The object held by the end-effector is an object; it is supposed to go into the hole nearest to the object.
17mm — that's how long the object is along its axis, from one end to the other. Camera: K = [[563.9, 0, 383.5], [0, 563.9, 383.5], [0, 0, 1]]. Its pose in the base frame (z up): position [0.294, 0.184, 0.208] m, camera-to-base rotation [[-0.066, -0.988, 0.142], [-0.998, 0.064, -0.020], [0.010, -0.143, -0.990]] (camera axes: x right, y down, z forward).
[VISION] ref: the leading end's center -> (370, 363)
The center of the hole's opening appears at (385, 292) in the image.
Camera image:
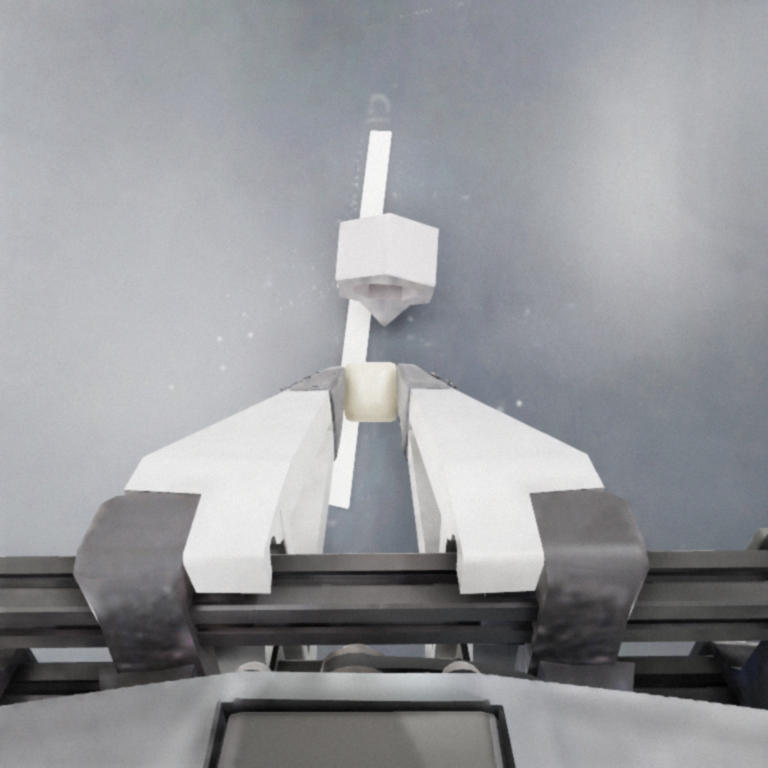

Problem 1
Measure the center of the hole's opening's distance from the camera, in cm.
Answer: 17.2 cm
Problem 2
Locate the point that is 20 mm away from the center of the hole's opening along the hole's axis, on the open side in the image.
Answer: (380, 357)
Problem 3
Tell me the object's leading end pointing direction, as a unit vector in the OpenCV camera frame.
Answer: [-0.01, -0.98, 0.20]
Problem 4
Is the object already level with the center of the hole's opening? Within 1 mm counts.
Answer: No
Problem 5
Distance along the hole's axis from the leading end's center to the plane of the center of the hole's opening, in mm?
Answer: 22 mm
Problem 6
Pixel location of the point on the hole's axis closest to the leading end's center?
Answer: (379, 364)
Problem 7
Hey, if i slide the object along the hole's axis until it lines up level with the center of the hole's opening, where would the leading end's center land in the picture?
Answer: (376, 291)
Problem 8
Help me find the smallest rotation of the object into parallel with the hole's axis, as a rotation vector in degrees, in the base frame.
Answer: [0, -3, -4]
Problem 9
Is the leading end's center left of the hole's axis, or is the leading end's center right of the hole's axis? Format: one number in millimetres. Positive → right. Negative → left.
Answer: -3
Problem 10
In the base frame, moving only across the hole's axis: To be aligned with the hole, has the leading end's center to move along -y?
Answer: Yes
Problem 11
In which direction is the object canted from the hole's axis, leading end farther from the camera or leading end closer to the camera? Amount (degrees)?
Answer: Farther, 3°
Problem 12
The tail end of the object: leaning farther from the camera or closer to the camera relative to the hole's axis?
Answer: Closer
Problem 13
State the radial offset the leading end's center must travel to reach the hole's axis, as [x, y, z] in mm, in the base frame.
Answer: [-0.4, -2.7, 0.3]
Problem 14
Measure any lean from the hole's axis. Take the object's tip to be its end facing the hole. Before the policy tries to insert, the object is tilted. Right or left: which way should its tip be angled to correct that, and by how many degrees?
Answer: Right, 4 degrees
